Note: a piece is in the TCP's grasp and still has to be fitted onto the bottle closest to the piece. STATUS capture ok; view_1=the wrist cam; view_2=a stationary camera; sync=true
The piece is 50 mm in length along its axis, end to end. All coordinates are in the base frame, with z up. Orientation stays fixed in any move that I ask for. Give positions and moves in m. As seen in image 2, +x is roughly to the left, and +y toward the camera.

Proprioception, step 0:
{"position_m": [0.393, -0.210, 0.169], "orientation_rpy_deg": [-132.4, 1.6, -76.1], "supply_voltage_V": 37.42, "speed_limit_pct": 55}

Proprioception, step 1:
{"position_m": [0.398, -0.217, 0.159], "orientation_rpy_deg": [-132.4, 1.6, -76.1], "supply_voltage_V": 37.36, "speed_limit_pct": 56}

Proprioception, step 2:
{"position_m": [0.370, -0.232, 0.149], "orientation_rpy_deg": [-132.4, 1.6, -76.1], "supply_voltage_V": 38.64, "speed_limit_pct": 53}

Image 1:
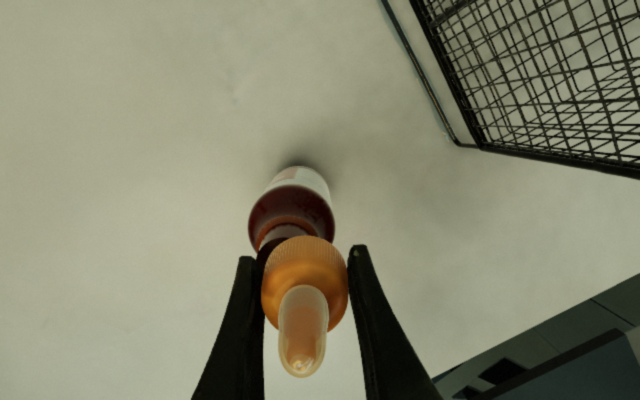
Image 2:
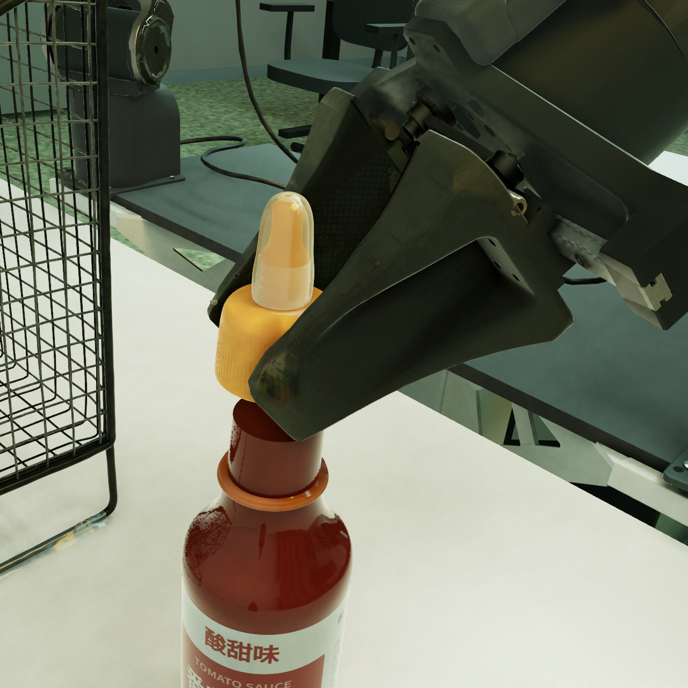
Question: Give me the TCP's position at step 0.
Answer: [0.393, -0.210, 0.169]
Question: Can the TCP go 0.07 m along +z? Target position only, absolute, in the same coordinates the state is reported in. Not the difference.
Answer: [0.370, -0.232, 0.219]
